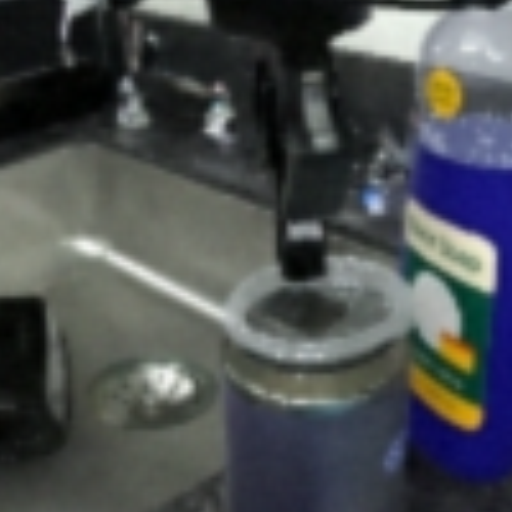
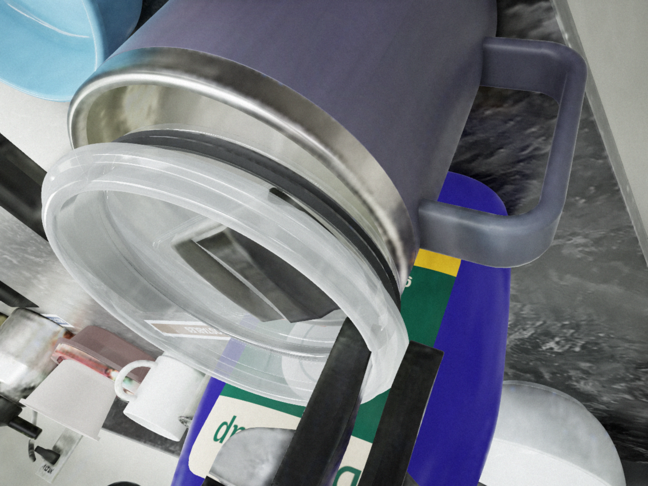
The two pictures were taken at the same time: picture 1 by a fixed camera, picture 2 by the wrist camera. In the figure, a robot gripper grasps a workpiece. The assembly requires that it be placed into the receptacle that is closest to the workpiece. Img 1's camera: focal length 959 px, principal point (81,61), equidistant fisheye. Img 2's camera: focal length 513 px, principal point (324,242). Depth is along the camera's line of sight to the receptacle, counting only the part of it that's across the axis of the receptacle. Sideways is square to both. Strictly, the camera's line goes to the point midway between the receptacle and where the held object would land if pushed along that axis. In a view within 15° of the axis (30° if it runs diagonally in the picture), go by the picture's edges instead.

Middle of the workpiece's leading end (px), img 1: (320,332)
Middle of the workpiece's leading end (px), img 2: (247,253)
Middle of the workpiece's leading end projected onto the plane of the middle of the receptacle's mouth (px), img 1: (320,338)
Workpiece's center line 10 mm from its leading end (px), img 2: (228,285)
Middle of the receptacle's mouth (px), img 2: (230,228)
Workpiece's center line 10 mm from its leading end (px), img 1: (319,314)
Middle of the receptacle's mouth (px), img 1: (317,346)
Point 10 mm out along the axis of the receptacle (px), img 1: (317,327)
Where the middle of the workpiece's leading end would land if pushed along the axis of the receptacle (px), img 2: (254,242)

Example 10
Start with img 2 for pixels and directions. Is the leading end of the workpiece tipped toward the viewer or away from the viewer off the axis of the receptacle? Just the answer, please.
Away
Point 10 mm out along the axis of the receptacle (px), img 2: (209,260)

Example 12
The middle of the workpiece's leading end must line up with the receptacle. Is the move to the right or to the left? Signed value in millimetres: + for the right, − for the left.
-6.8

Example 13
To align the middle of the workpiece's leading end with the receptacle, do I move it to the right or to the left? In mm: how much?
Left, 6.8 mm

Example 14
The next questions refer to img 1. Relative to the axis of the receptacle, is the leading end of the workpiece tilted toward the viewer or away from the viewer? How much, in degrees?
Toward, 1 degree

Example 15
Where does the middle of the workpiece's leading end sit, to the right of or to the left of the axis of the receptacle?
Right

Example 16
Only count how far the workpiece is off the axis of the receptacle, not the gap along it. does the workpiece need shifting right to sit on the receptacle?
no
